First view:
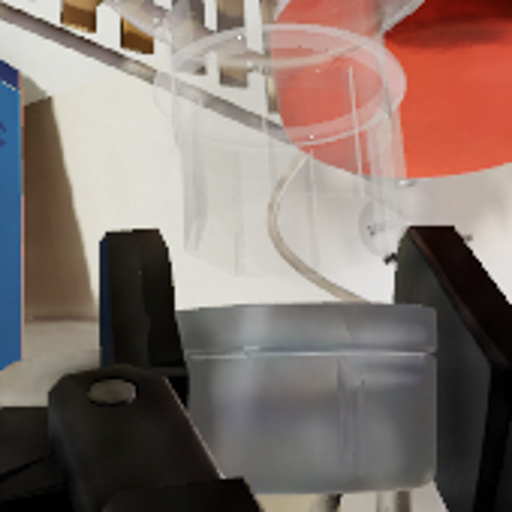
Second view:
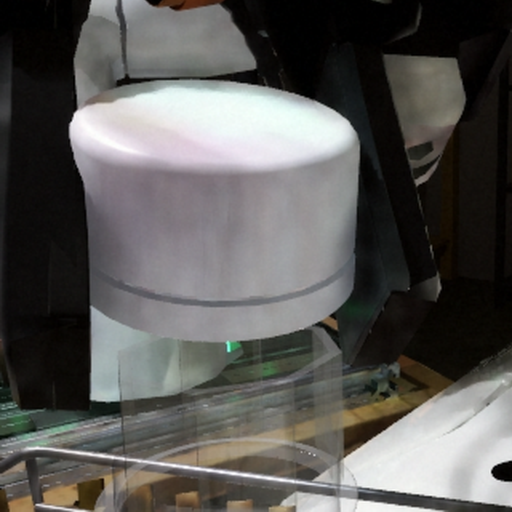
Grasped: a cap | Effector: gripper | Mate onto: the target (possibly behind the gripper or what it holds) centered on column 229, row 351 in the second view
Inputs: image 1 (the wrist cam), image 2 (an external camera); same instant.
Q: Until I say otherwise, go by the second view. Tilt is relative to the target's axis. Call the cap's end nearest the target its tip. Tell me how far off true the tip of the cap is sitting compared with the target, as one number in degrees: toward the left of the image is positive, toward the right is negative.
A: 2.9°
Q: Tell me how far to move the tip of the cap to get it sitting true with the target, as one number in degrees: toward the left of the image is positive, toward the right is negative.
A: -2.9°
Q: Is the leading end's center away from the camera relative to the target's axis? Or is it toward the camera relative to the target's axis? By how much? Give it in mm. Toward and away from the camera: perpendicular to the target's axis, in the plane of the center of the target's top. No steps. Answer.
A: Away, 1.4 mm
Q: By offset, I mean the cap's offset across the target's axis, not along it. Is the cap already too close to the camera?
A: No
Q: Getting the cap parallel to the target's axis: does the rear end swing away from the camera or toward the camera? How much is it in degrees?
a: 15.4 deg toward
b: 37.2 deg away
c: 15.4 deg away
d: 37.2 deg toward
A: c
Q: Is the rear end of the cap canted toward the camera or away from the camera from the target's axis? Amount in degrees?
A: Toward, 15.4 deg
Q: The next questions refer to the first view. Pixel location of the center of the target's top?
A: [295, 238]
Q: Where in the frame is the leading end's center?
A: [298, 313]
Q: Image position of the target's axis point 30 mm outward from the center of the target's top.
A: [308, 495]
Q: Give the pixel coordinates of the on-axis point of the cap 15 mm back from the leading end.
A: [300, 448]
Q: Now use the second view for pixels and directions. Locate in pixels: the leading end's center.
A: [220, 271]
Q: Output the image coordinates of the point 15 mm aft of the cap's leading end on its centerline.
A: [222, 155]
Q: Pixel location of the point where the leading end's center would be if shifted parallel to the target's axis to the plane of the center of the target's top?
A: [223, 348]
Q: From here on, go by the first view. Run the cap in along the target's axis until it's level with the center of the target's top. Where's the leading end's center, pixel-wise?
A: [293, 233]
